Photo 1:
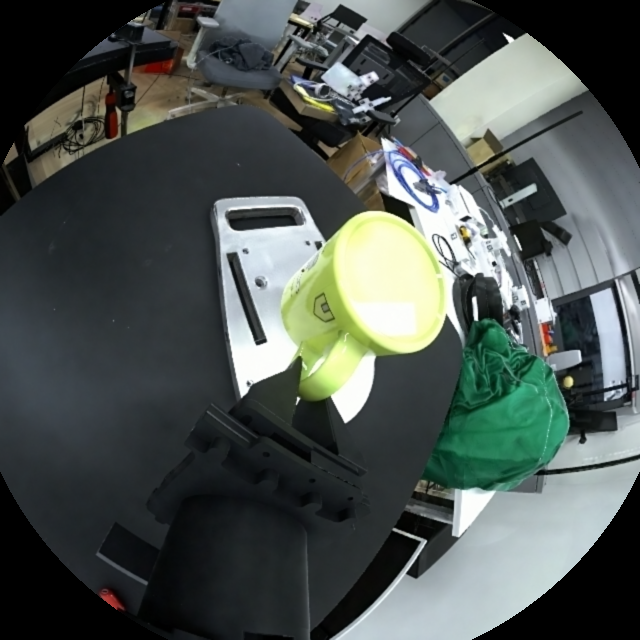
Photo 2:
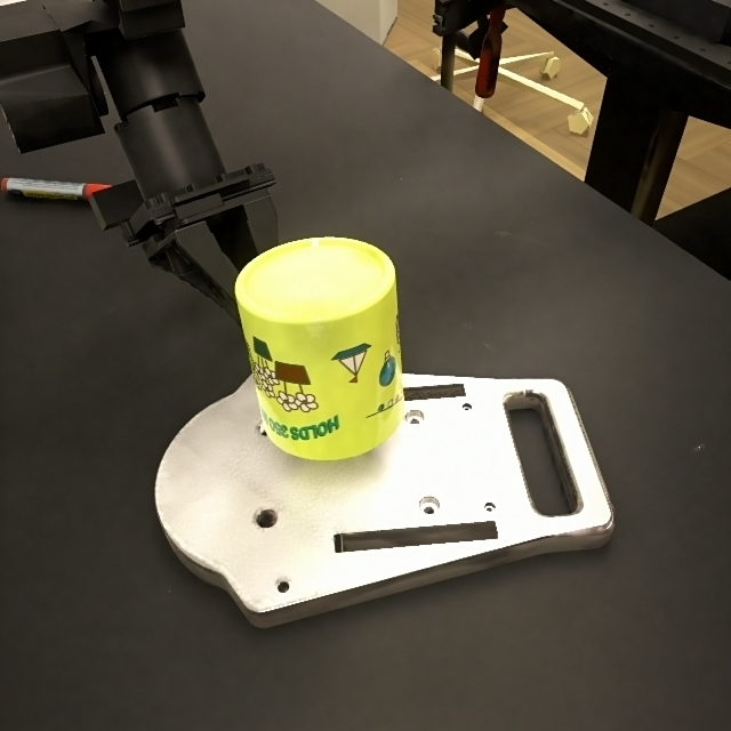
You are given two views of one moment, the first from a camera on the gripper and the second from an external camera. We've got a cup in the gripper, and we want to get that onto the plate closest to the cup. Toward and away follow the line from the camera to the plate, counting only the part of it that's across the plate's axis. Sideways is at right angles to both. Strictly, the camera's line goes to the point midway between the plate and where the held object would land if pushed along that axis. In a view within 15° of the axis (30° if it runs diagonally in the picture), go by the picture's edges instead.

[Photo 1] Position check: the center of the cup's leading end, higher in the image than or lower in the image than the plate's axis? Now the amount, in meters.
Lower, 0.0216 m

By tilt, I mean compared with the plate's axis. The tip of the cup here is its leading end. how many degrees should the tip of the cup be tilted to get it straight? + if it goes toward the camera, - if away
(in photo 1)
+9°

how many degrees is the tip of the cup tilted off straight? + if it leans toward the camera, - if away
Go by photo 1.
-9°
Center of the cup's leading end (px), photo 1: (327, 310)
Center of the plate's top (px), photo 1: (299, 301)
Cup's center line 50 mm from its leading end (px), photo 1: (358, 296)
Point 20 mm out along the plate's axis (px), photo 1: (308, 295)
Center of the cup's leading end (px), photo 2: (333, 410)
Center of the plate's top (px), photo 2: (374, 462)
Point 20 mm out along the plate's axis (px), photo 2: (374, 443)
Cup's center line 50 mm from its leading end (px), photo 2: (324, 344)
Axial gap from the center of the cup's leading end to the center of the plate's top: 0.0480 m
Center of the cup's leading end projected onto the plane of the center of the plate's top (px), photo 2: (338, 457)
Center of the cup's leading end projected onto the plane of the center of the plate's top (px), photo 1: (302, 323)

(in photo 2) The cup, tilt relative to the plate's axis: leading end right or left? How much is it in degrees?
Right, 2°

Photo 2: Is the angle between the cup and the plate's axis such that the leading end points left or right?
Right
